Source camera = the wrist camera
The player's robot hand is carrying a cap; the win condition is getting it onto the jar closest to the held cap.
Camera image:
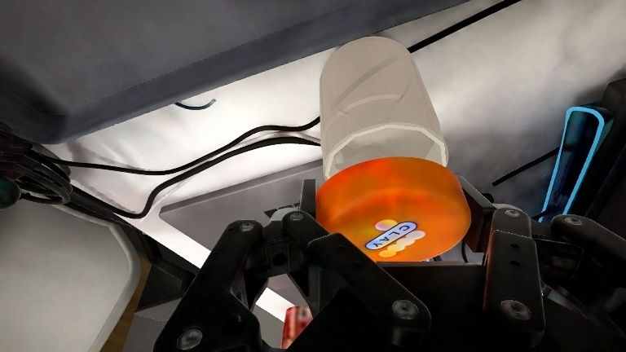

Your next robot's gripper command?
Move the cap 3.4 mm right. Then slide it straight on.
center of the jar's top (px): (384, 169)
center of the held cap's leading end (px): (384, 204)
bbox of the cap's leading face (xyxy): [312, 155, 460, 238]
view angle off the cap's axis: 57 degrees
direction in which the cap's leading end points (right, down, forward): [-0.01, -0.78, 0.63]
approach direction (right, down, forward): [0.00, -0.77, 0.64]
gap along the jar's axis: 22.1 mm
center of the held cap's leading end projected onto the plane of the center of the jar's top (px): (378, 171)
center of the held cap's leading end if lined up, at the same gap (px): (391, 203)
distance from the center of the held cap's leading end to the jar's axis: 3.4 mm
